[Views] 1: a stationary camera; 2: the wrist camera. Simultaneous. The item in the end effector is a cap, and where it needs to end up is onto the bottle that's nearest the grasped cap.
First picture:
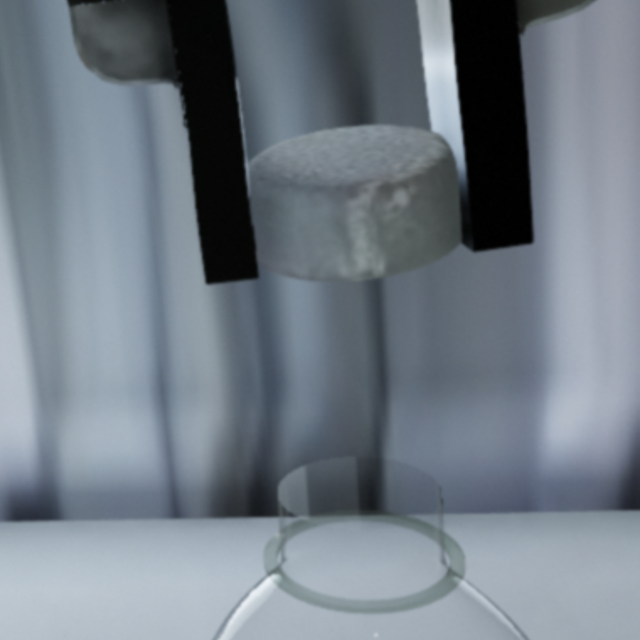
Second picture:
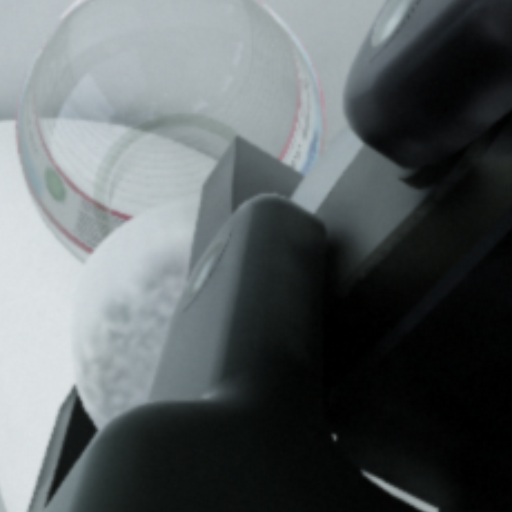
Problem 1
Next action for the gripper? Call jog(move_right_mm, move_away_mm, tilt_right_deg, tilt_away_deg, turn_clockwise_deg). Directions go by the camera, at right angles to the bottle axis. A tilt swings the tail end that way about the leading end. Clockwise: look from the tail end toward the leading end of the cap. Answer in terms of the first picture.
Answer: jog(-1.6, -1.2, 2, 7, 0)
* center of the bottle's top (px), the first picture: [357, 491]
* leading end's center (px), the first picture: [354, 238]
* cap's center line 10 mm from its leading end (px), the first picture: [347, 168]
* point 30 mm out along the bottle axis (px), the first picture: [345, 290]
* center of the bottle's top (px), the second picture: [184, 221]
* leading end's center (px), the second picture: [199, 314]
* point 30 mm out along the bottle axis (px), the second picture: [195, 305]
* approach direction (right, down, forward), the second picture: [-0.09, -0.38, 0.92]
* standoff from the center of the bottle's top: 36.9 mm
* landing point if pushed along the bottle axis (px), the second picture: [183, 208]
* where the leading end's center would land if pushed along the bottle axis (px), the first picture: [369, 486]

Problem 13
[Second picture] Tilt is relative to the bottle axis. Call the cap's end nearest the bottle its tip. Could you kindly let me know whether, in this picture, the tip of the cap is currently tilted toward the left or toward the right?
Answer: The tip is tilted toward the left.

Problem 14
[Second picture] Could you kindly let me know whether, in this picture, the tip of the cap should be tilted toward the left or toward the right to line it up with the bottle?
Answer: The tip should be tilted toward the right.
